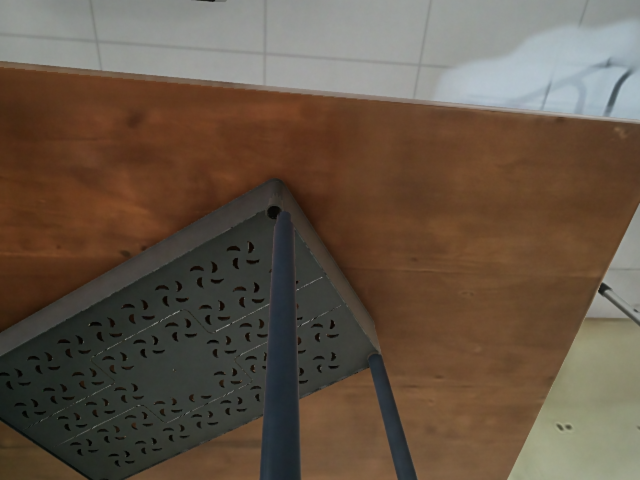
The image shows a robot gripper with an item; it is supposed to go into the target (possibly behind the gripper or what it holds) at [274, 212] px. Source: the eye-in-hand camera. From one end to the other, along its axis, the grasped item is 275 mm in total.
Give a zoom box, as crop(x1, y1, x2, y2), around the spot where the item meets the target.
crop(240, 160, 340, 260)
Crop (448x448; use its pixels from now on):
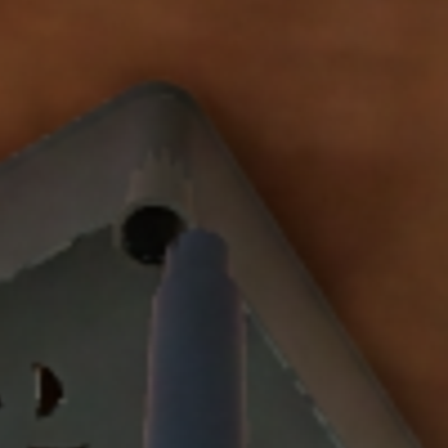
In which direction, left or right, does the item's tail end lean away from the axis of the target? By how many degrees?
left, 0.9°
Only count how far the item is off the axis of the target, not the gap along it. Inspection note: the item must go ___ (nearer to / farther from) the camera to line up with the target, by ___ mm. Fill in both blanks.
Farther from, 4.3 mm
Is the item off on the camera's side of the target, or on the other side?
the camera's side
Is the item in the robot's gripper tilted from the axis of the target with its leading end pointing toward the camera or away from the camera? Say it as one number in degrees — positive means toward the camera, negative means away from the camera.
1.2
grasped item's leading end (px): (198,260)
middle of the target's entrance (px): (154,235)
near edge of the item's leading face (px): (199,229)
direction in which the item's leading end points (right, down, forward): [-0.07, -0.50, 0.86]
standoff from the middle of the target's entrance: 19.4 mm
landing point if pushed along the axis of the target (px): (198,216)
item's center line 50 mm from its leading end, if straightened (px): (201,396)
